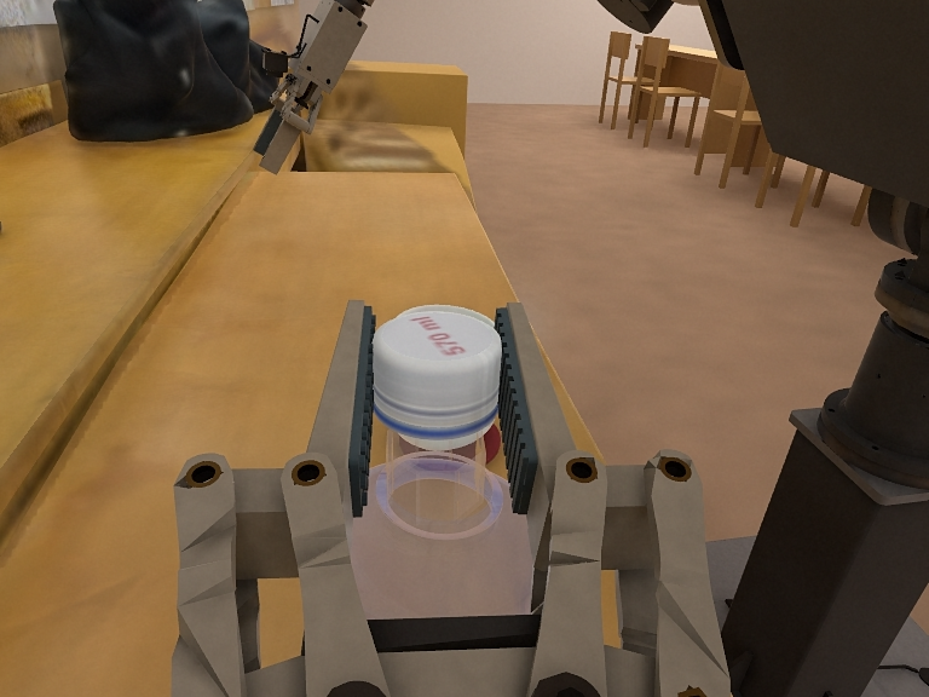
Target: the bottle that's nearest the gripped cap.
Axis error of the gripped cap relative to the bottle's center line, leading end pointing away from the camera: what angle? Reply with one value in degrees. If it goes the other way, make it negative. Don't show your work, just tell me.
-3
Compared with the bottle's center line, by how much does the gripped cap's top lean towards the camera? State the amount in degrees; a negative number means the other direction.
-3
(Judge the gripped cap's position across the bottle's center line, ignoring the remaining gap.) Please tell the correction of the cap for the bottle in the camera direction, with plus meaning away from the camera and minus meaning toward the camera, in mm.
-5.0 mm
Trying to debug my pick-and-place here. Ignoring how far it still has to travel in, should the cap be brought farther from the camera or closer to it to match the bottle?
Closer
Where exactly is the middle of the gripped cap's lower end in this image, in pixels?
[435, 404]
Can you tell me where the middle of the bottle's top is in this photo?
[435, 441]
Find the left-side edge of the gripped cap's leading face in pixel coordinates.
[372, 403]
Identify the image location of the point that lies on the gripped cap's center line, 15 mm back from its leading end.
[437, 355]
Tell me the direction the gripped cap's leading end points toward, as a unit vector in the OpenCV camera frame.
[-0.04, 0.89, 0.45]
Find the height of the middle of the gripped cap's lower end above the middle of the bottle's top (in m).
0.0088
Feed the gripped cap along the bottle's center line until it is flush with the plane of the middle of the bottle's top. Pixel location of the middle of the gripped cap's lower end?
[435, 430]
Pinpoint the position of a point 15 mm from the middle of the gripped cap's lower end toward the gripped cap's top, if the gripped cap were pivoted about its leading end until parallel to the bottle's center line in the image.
[436, 356]
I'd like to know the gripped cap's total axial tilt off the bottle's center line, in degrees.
3
